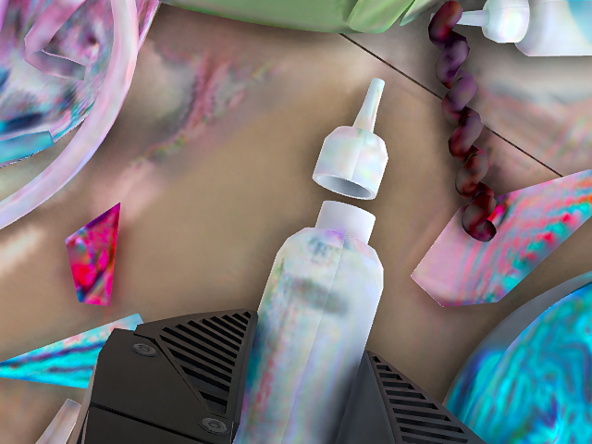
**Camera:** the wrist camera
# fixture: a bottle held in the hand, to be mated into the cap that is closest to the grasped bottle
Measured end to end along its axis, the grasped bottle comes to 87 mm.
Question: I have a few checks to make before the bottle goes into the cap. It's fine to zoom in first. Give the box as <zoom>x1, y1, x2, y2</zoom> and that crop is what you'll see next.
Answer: <zoom>200, 140, 480, 420</zoom>
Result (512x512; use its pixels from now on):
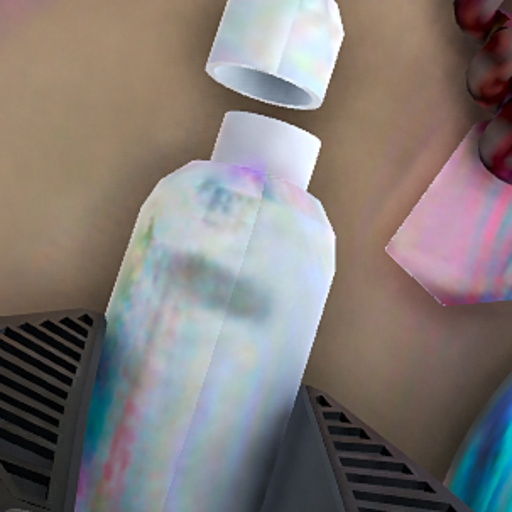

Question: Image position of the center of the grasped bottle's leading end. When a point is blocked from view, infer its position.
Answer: x=273, y=129

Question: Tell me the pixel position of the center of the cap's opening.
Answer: x=263, y=86

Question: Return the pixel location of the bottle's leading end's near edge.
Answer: x=276, y=119

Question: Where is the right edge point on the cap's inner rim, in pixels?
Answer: x=313, y=102

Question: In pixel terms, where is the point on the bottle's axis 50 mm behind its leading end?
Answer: x=171, y=443

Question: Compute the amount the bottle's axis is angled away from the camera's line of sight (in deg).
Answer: 79°

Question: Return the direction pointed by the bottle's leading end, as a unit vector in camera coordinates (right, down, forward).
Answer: [0.31, -0.94, 0.15]

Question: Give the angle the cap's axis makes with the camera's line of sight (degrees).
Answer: 75°

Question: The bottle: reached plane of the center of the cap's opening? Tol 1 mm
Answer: no

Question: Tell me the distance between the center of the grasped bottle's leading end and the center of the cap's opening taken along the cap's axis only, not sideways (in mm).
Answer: 8.0 mm

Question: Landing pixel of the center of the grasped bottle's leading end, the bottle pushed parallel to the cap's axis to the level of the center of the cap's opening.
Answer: x=288, y=81

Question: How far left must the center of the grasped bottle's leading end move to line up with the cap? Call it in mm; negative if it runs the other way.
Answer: 3.6

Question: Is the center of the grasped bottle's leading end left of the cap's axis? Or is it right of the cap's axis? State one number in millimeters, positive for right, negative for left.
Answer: 3.6

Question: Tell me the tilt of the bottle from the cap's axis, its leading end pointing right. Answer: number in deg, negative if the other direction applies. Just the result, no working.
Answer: 0

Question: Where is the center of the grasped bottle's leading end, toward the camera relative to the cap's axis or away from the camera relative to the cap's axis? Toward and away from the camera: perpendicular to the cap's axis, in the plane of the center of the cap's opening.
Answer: toward

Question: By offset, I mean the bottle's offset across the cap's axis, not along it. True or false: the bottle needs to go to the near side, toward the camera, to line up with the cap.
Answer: False

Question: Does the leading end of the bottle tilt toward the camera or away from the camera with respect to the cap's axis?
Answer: toward

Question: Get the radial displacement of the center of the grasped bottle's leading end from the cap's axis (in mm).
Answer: 8.2 mm
